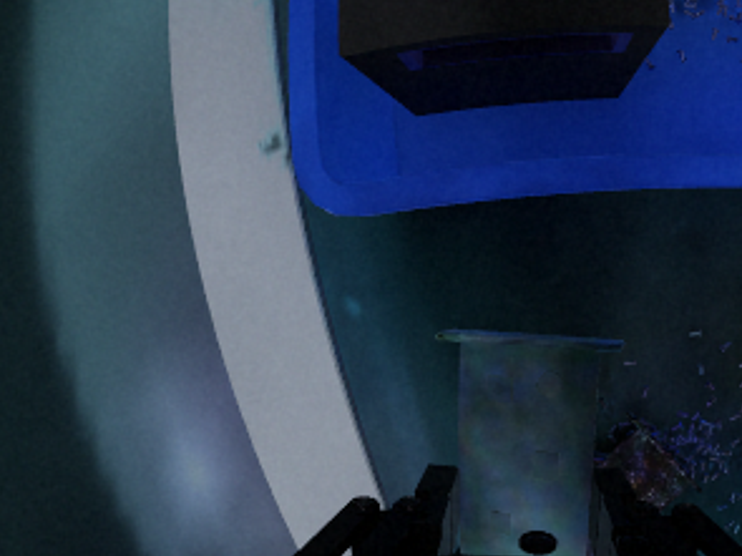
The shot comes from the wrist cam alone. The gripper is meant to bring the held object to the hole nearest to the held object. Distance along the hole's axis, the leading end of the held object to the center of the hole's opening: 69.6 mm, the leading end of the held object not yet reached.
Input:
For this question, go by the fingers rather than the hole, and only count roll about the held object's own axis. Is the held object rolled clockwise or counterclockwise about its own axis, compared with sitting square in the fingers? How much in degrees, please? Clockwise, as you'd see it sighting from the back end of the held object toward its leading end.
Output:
Counterclockwise, 14°
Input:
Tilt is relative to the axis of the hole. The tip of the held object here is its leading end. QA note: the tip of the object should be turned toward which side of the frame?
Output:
Left
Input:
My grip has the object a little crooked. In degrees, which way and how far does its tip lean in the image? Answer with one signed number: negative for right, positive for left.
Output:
-8°
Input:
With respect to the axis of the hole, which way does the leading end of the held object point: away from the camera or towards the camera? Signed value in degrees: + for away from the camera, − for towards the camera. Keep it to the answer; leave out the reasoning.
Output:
+7
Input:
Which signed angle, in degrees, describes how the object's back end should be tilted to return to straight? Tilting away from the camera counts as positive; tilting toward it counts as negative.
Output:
+7°
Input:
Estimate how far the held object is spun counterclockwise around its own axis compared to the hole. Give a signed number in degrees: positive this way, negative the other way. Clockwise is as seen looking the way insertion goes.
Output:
+12
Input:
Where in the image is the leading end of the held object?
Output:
[530, 335]
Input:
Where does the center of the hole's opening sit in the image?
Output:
[515, 48]
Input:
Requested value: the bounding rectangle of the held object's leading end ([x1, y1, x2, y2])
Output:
[435, 328, 625, 344]
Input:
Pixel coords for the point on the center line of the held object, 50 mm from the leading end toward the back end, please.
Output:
[523, 525]
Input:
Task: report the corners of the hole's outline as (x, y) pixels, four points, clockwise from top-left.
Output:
[409, 52], [620, 33], [612, 51], [421, 67]
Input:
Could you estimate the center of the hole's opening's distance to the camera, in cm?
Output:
12.9 cm
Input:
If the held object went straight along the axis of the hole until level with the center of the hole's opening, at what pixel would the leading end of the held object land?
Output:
[507, 49]
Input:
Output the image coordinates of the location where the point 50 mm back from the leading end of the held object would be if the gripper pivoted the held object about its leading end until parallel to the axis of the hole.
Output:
[548, 513]
